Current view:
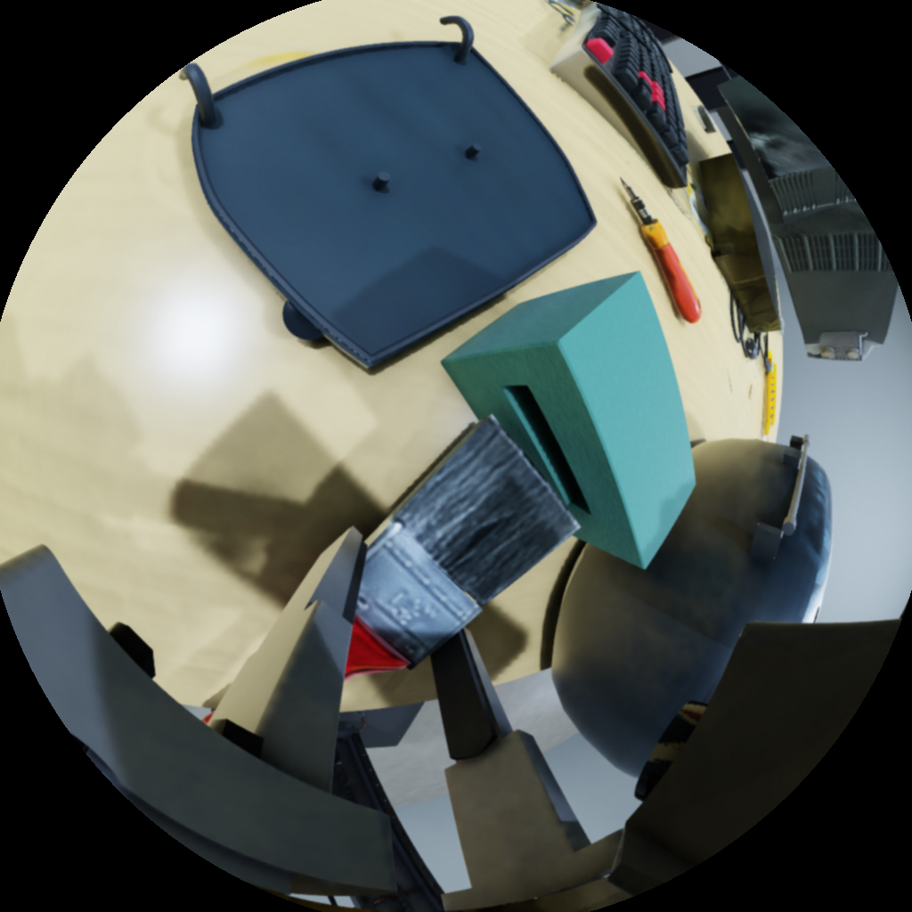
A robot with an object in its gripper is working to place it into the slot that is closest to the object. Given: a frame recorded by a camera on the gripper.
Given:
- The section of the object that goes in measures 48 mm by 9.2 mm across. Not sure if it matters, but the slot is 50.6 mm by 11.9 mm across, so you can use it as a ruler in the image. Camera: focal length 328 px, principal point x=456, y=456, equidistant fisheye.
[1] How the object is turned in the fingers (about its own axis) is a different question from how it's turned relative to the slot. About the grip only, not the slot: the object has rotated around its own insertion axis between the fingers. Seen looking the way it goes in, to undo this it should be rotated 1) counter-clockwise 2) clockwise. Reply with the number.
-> 2
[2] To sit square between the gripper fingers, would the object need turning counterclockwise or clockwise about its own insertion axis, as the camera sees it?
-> Clockwise
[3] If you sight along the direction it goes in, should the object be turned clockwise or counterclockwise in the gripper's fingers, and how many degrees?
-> Clockwise, 3.6 degrees
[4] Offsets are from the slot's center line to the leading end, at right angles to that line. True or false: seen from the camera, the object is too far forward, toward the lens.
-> False
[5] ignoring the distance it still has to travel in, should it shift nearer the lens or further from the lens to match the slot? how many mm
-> nearer the lens, 9.7 mm
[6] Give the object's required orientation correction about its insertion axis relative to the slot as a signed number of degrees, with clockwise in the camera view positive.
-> 17.6°
